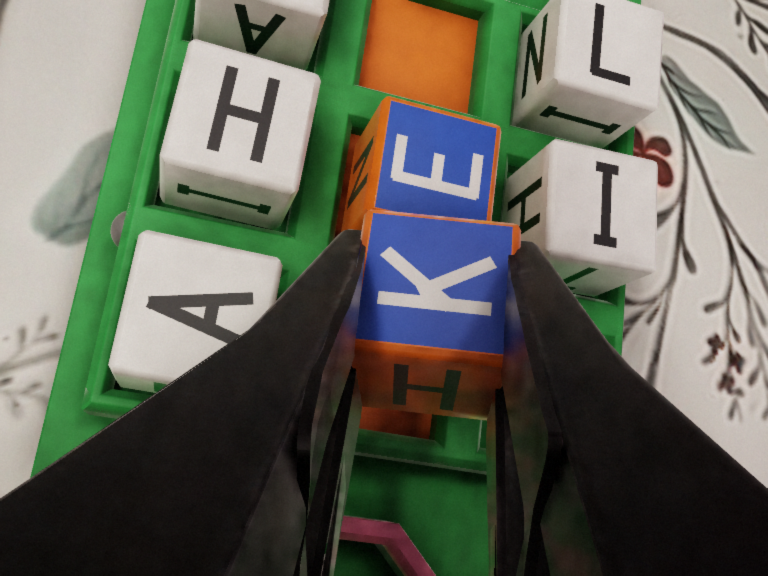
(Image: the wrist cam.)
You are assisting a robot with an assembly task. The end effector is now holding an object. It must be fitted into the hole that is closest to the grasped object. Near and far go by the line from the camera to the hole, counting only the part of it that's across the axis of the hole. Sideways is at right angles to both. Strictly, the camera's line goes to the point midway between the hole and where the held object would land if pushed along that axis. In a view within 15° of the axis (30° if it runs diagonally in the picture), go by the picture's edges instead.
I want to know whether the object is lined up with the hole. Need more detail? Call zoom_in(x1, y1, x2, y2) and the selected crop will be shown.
zoom_in(200, 170, 600, 570)
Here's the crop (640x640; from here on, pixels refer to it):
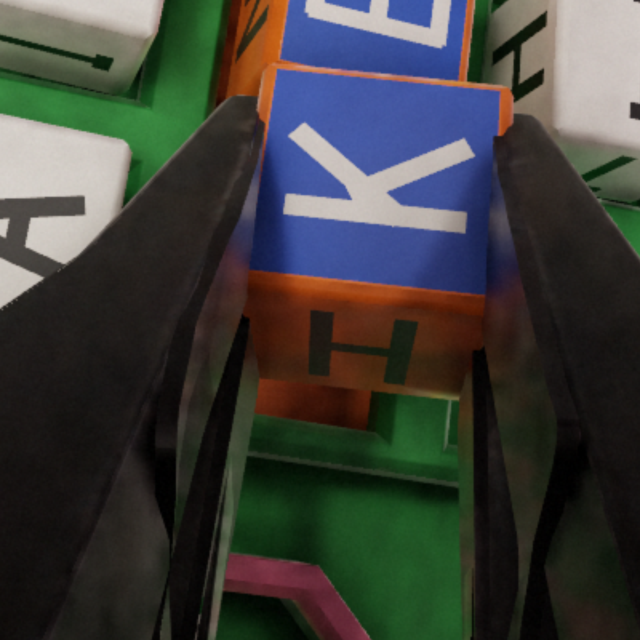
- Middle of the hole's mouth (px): (293, 308)
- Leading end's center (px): (365, 286)
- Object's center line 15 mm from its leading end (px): (374, 207)
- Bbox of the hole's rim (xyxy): [161, 174, 414, 442]
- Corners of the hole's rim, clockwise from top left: (198, 174), (414, 218), (389, 442), (161, 406)
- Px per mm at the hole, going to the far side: 9.5
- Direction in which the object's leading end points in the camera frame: [0.00, 0.48, 0.88]
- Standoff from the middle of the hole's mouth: 16.6 mm
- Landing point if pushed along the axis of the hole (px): (313, 310)

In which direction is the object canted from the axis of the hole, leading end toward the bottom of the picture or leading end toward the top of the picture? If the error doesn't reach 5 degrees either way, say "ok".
Down

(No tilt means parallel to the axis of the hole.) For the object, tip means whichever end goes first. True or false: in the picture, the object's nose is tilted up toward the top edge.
False

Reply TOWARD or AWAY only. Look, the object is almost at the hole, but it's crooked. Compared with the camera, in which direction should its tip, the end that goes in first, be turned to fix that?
TOWARD

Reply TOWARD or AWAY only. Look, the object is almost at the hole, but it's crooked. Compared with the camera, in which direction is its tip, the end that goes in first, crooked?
AWAY

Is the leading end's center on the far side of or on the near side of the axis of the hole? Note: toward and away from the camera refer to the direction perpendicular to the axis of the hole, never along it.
Far side

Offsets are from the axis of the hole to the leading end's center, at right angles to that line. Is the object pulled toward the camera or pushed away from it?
pushed

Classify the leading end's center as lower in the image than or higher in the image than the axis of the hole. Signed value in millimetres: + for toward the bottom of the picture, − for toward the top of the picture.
1.0
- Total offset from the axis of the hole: 2.0 mm
